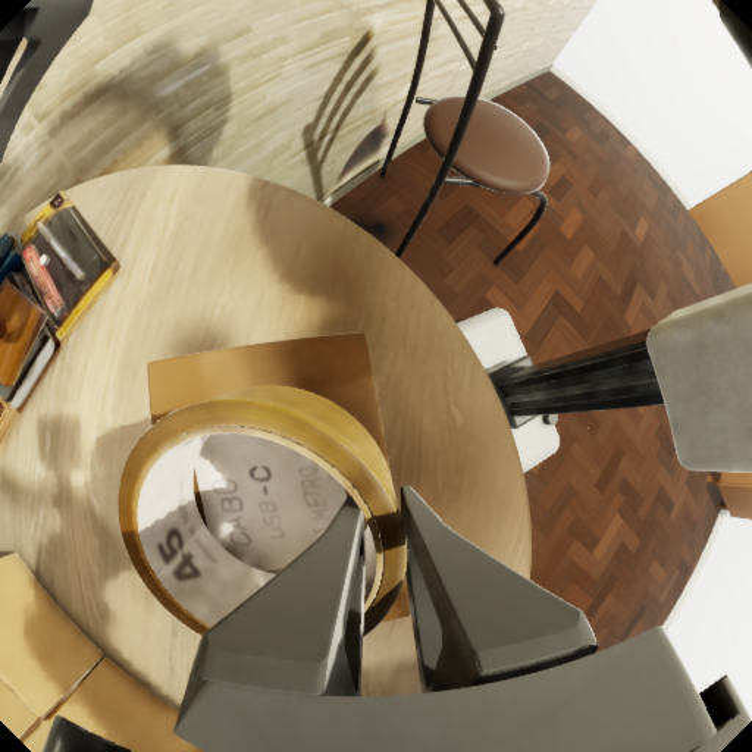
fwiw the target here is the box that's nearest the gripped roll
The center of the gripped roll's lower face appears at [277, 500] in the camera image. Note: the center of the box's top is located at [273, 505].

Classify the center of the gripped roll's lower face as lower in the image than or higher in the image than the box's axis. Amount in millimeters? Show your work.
Leading end at [277, 500], box at [273, 505]
Gap along the axis ≈ 16.0 mm
Pushed straight on, it lands at [281, 492]
Its miss has a component of 13.6 px toward the top of the picture
Scale that way ≈ 2.13 px/mm
Offset = 13.6 / 2.13 = 6.4 mm
Final answer: Higher, 6.4 mm
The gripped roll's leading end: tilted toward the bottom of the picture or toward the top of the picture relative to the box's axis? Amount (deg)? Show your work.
Leading end at [277, 500]
30 mm back along its center line: [258, 535]
If it were straight, that would be at [267, 519]
The difference has a component of 17.1 px toward the bottom of the picture
At about 2.87 px/mm, that's 17.1 / 2.87 = 6.0 mm
Its tail end leans asin(6.0 / 30) = 12° that way, so its leading end points toward the top of the picture
Final answer: Up, 12 deg
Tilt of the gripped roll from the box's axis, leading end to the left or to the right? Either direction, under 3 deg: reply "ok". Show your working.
Leading end at [277, 500]
30 mm back along its center line: [258, 535]
If it were straight, that would be at [267, 519]
The difference has a component of 10.6 px to the left
At about 3.0 px/mm, that's 10.6 / 3.0 = 3.5 mm
Its tail end leans asin(3.5 / 30) = 7° that way, so its leading end points to the right
Final answer: Right
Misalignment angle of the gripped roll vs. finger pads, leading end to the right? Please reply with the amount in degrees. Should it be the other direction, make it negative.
-1
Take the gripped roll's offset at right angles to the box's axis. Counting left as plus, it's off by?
-3.8 mm
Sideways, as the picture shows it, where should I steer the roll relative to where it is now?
Further left
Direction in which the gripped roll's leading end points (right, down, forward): [-0.04, -0.06, 1.00]
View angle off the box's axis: 15 deg
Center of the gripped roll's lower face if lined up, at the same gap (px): [269, 514]
